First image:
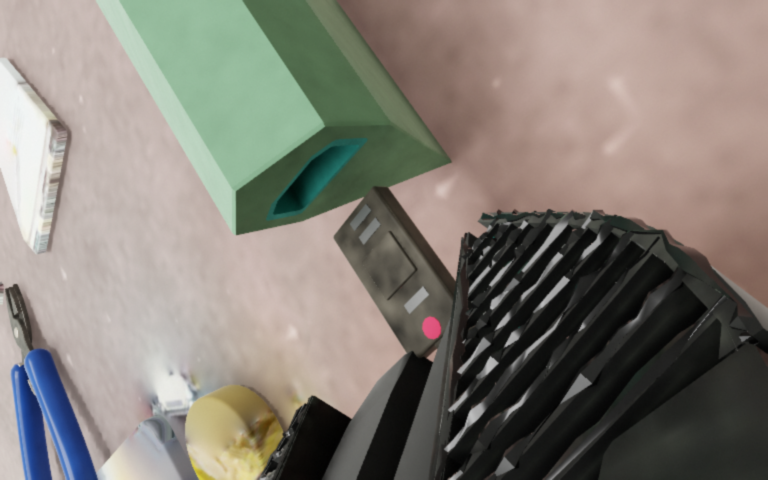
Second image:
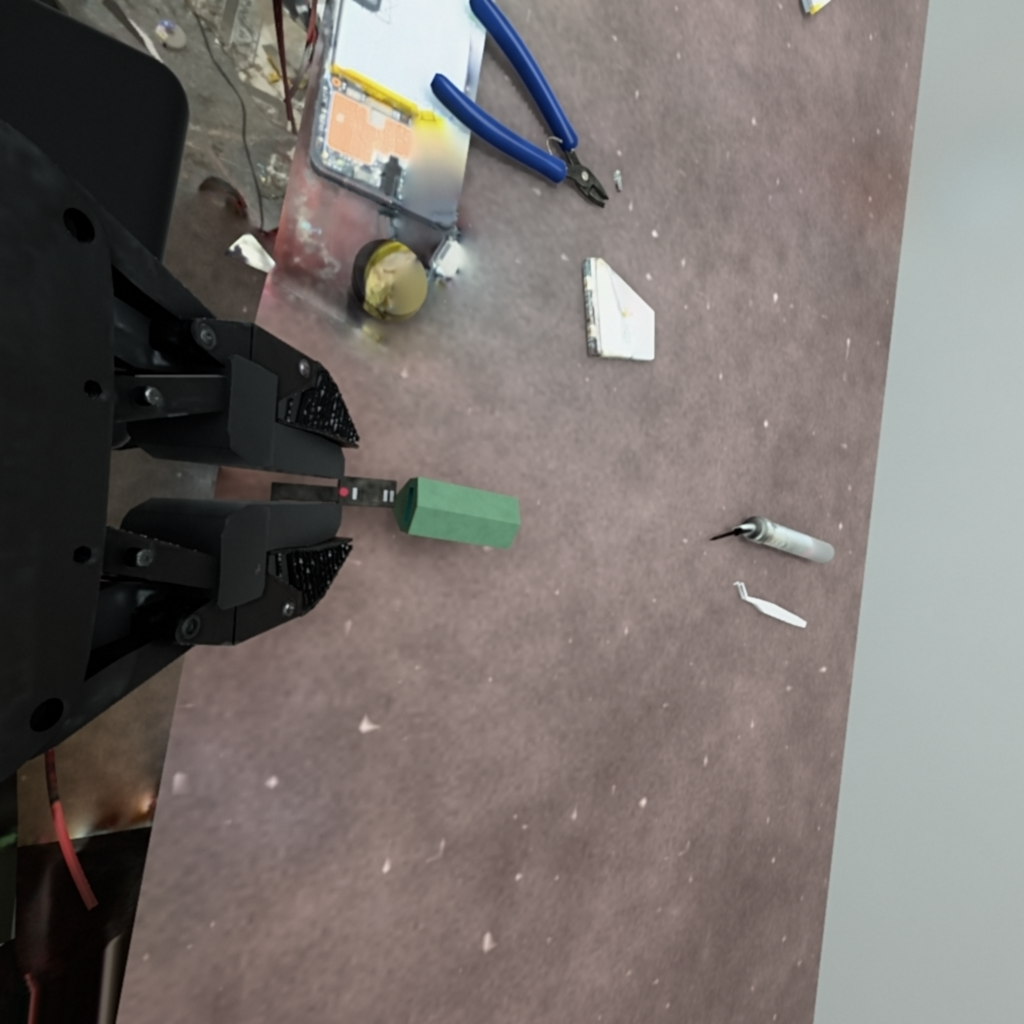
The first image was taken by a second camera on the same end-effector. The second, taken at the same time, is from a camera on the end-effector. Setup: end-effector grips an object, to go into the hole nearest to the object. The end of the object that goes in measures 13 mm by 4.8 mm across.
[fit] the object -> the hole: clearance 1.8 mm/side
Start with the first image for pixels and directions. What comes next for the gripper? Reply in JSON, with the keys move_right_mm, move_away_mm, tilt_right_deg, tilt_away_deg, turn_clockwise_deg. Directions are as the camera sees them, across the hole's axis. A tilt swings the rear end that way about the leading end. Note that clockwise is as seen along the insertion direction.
{"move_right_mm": -3.7, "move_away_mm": -11.4, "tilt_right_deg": -1, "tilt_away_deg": 11, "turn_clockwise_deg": -2}

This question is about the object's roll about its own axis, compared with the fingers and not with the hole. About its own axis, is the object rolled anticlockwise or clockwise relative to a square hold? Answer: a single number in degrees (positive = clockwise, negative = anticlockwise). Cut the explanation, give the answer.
1.8

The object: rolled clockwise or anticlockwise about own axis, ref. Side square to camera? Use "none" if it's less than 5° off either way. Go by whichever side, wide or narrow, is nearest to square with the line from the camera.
Anticlockwise
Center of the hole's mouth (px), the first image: [311, 181]
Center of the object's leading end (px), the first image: [358, 211]
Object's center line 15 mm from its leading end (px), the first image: [405, 281]
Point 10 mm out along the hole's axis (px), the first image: [346, 234]
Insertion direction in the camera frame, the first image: [-0.54, -0.82, 0.22]
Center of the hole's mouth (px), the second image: [408, 504]
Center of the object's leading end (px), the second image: [394, 494]
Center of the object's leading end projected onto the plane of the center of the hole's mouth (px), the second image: [404, 496]
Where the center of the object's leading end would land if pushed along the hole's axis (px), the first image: [344, 189]

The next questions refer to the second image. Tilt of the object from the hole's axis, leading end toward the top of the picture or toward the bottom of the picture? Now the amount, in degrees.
Up, 6.7°

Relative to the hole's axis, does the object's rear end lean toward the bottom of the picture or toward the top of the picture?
Down

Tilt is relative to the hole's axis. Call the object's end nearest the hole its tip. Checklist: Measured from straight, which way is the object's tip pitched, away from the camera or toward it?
The tip is pitched 8.3° away from the camera.

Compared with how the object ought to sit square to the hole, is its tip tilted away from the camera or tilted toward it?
Away from the camera
